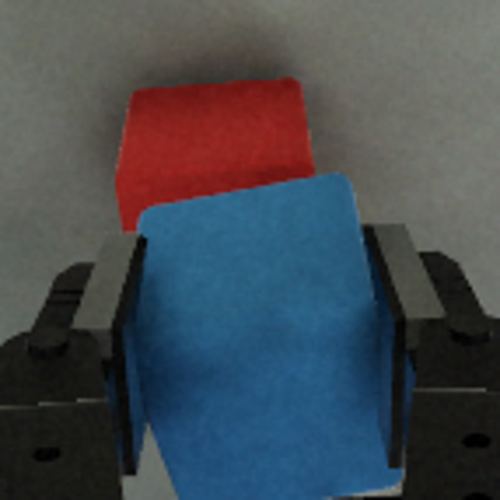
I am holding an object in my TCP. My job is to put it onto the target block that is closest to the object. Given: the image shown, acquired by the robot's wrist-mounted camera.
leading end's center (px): (264, 278)
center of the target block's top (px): (222, 262)
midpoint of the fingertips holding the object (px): (258, 301)
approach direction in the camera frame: [0.00, -0.43, 0.90]
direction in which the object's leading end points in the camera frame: [0.01, -0.41, 0.91]
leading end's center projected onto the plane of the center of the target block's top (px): (262, 224)
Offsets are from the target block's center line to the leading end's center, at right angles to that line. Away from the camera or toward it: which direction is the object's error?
Toward the camera.
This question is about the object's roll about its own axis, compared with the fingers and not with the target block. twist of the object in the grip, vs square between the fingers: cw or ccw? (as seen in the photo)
ccw
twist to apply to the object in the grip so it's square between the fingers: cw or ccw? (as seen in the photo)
cw
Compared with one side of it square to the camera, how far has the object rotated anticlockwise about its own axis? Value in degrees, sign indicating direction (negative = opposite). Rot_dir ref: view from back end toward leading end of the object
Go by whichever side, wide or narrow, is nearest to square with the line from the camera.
10
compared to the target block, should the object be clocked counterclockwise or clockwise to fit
clockwise
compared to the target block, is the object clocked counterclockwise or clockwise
counterclockwise
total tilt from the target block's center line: 1°
